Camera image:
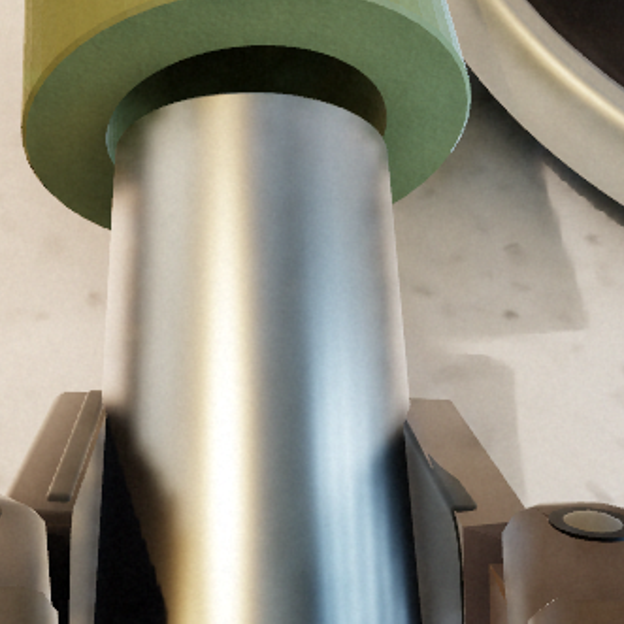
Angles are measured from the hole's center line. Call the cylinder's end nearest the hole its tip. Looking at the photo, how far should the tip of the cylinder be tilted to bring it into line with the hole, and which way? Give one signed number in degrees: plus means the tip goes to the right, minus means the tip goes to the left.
-6°

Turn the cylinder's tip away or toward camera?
away
